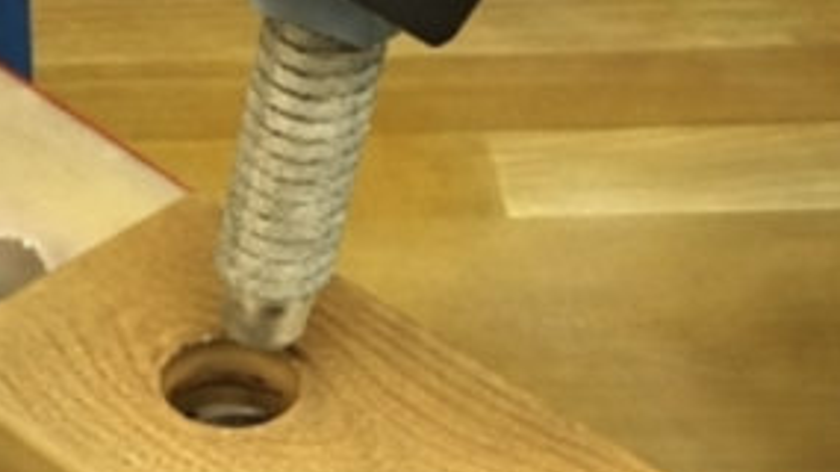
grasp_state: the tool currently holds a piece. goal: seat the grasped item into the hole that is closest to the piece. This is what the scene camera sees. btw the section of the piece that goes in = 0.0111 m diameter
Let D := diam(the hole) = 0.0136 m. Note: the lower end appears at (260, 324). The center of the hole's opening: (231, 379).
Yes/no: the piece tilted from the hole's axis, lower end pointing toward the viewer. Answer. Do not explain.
No
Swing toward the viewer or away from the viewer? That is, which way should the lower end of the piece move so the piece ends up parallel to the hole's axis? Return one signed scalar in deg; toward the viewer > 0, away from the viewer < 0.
4
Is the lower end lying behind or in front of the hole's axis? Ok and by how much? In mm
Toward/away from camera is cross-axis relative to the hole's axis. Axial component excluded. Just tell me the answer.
Behind, 5 mm
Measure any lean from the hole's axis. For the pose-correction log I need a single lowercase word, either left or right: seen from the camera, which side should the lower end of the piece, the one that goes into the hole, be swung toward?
right
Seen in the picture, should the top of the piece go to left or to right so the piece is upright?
left
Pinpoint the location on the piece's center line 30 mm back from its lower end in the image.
(313, 81)
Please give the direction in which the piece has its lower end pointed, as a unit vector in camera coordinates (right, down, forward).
[-0.14, 0.74, 0.66]
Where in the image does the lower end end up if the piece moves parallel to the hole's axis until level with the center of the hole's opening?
(259, 350)
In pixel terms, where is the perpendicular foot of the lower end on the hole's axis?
(231, 353)
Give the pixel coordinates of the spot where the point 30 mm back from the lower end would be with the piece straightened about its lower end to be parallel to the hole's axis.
(269, 65)
